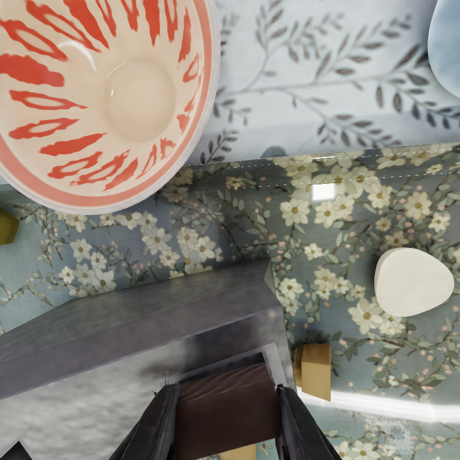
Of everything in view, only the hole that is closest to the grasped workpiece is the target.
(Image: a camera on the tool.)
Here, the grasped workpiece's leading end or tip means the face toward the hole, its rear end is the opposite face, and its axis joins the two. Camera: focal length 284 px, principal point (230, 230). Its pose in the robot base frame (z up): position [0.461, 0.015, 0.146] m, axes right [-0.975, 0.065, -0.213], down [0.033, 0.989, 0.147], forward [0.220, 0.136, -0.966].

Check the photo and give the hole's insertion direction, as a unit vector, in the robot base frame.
[0.41, -0.18, -0.89]
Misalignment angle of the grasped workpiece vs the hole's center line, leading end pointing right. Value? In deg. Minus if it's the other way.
6
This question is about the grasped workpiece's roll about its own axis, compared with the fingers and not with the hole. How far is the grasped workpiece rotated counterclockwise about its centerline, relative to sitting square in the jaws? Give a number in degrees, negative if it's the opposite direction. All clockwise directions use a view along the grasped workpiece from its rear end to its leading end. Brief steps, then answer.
Across its leading end, its midline runs from (182, 404) to (271, 381)
Square in the fingers, that would run from (181, 391) to (273, 394)
So it's rolled about 16° counterclockwise
So: 16
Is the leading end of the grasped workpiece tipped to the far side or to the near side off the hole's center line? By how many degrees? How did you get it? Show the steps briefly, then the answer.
If it were straight, the grasped workpiece would be seen about 49° from end-on
It's seen about 21° from end-on
Its rear end leans 49 - 21 = 28° to the near side, so its leading end points to the far side
So: Far side, 28°
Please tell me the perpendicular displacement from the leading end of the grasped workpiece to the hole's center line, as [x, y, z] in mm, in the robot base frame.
[-0.2, 1.8, -0.4]
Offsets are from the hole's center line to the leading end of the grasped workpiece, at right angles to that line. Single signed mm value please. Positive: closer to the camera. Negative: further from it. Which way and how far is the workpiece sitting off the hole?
1.9
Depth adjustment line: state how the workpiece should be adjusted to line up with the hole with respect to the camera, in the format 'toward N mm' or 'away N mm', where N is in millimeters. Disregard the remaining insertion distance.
away 1.9 mm
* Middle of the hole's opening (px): (225, 385)
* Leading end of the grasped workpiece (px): (227, 392)
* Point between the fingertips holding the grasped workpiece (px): (228, 399)
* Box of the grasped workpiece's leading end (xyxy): [182, 361, 275, 424]
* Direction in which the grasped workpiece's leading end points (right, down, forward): [0.00, 0.16, 0.99]
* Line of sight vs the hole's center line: 47°
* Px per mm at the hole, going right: 2.6
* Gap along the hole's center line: 5.2 mm
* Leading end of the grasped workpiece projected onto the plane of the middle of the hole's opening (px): (224, 381)
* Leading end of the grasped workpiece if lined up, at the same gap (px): (228, 396)
